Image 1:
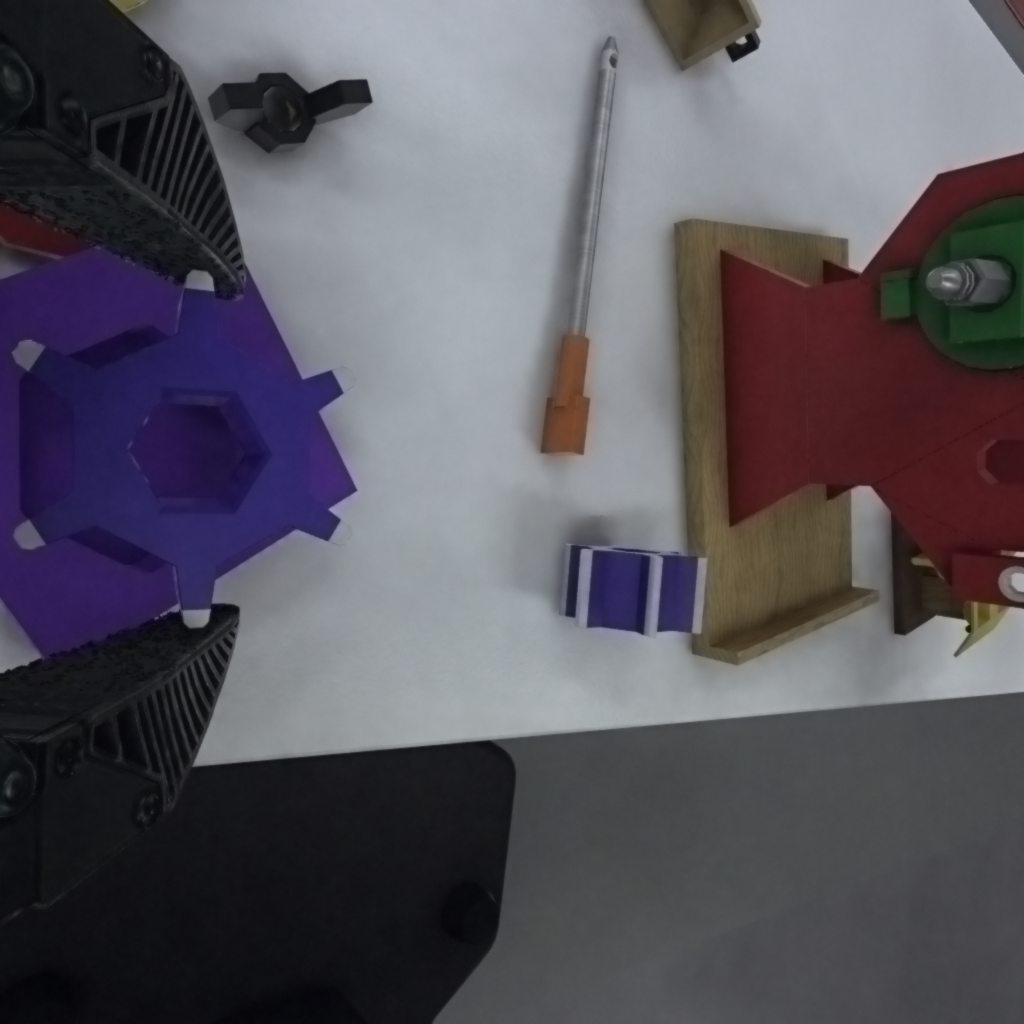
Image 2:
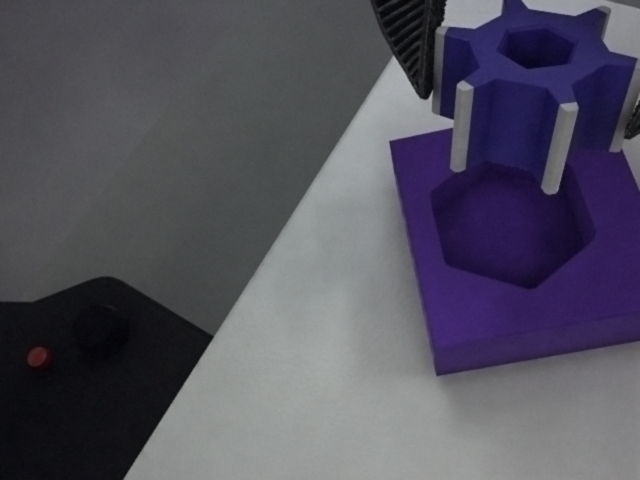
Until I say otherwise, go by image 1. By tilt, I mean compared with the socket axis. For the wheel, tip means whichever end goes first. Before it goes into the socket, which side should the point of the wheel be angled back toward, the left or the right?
It should be angled back toward the left.

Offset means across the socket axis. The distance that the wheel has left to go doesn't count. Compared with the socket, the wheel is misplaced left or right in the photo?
Left
